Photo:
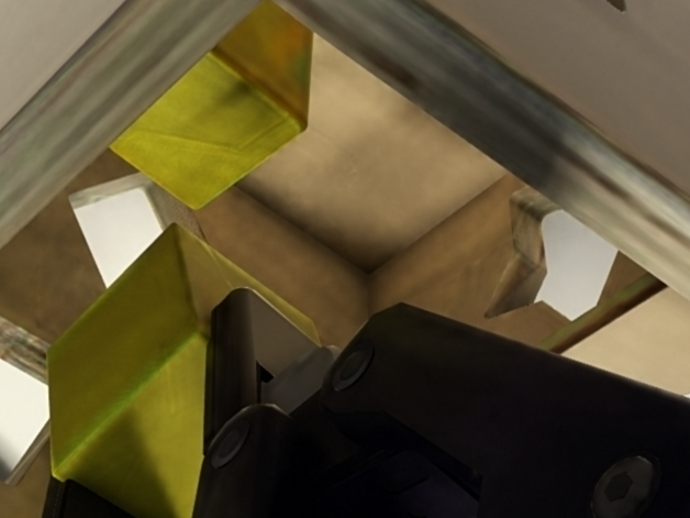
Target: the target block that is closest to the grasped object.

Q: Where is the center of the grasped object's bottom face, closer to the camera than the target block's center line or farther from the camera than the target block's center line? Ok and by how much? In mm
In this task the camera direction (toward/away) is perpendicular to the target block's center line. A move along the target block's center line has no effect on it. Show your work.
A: Leading end at [179, 335], target block at [189, 127]
Gap along the axis ≈ 39.4 mm
Pushed straight on, it lands at [206, 162]
Its miss has a component of 32.0 px farther from the camera
Scale that way ≈ 4.39 px/mm
Offset = 32.0 / 4.39 = 7.3 mm
So: Farther, 7.3 mm
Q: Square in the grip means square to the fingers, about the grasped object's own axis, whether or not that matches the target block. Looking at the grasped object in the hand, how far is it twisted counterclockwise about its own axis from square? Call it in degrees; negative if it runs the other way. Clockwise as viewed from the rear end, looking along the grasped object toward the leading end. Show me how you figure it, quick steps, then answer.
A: Across its leading end, its midline runs from [116, 398] to [245, 270]
Square in the fingers, that would run from [115, 397] to [246, 271]
So it's rolled about 1° counterclockwise
So: 1
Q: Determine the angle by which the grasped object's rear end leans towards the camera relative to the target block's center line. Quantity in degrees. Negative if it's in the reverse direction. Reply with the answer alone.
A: 15
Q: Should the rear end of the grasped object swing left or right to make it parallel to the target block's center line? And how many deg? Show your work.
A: Leading end at [179, 335]
20 mm back along its center line: [195, 420]
If it were straight, that would be at [163, 443]
The difference has a component of 28.2 px right
At about 7.18 px/mm, that's 28.2 / 7.18 = 3.9 mm
Its rear end leans asin(3.9 / 20) = 11° that way, so its leading end points left
So: Left, 11°
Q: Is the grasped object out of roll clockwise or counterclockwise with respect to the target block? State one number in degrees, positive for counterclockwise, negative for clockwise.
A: -1
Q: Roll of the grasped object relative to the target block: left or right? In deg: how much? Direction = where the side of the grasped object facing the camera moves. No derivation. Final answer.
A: Right, 1°
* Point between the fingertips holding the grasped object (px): [195, 413]
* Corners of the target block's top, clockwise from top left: [70, 123], [182, 29], [311, 130], [195, 215]
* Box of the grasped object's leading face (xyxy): [43, 218, 314, 443]
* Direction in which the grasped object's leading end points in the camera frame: [-0.09, -0.42, 0.90]
